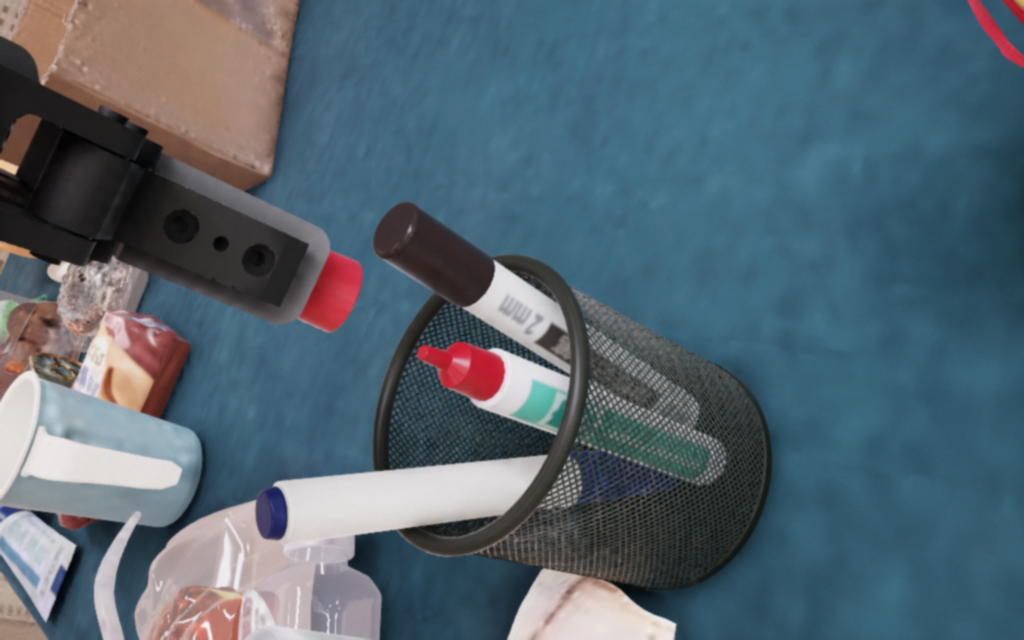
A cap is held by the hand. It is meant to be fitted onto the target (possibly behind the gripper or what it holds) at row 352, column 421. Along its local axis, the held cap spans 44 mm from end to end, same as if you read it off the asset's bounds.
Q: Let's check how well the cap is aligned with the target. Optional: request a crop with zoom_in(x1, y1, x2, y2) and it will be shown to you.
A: zoom_in(260, 170, 500, 410)
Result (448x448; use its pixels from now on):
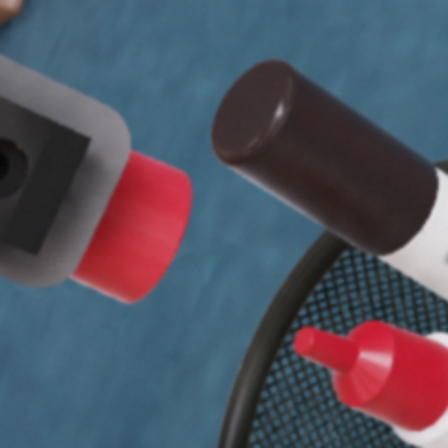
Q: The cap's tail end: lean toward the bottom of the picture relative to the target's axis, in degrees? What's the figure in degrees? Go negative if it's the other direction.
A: -1
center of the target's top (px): (302, 339)
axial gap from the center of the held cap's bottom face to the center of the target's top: 27.7 mm
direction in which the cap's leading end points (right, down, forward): [0.78, 0.37, 0.51]
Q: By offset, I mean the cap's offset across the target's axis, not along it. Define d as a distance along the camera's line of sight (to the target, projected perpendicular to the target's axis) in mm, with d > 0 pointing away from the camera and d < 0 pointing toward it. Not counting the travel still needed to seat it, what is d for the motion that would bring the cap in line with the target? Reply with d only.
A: 2.5
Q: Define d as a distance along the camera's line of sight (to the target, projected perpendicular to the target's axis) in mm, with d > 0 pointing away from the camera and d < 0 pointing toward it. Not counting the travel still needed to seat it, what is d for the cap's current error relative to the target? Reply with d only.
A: -2.5
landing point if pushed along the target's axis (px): (326, 307)
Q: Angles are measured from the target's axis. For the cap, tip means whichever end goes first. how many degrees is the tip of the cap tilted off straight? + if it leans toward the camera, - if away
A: +8°
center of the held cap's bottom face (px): (154, 237)
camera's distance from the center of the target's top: 24.4 cm
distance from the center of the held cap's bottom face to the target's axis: 5.7 mm
